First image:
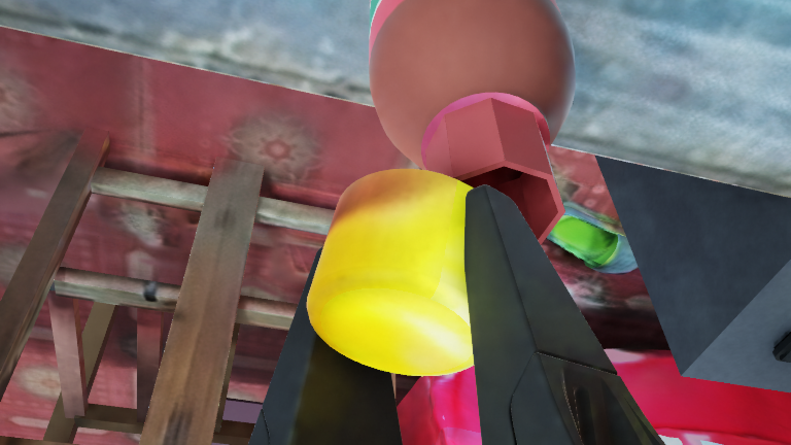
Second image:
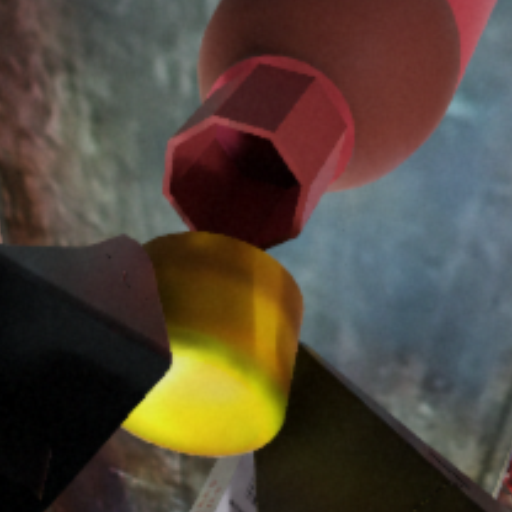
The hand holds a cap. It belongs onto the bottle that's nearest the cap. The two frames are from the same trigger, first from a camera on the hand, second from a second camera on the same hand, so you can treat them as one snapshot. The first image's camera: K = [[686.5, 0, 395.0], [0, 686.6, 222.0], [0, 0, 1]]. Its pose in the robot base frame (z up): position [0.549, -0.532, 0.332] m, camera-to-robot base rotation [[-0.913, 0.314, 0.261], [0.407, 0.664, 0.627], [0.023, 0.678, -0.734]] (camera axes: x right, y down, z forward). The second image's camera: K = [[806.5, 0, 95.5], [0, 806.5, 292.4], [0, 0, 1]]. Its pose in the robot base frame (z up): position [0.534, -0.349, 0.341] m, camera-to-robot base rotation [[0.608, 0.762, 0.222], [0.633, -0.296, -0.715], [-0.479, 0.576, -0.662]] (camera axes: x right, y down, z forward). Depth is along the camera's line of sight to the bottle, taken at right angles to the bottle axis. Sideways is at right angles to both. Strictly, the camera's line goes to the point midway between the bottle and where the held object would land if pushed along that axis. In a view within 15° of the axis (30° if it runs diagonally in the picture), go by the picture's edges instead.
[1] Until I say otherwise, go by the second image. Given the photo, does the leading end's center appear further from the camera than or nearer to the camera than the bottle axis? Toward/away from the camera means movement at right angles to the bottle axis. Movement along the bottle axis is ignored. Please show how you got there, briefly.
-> The second image: leading end at (212, 290), bottle at (232, 189)
The first image: leading end at (420, 221), bottle at (498, 213)
Let g be the gap along the axis, d the offset away from the second image's camera, and s the offset to the right in the second image
s ≈ 7.7 mm
In the second image it looks 17.1 mm out along the axis: 0.6 g + 0.8 d - 0.03 s = 17.1
In the first image it looks -1.5 mm out along the axis: 0.68 g - 0.6 d + 0.41 s = -1.5
Solving: g = 7.4 mm, d = 16.1 mm
Answer: further

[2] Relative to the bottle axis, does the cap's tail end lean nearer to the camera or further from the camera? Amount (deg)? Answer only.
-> further, 4°

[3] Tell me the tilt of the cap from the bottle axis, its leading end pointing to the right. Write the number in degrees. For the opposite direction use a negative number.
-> -14
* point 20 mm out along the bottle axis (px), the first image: (512, 282)
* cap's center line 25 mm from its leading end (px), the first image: (398, 327)
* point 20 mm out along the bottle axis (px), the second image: (186, 249)
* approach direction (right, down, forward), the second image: [0.48, -0.58, 0.66]
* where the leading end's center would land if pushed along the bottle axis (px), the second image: (227, 268)
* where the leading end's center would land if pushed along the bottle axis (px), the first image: (419, 197)
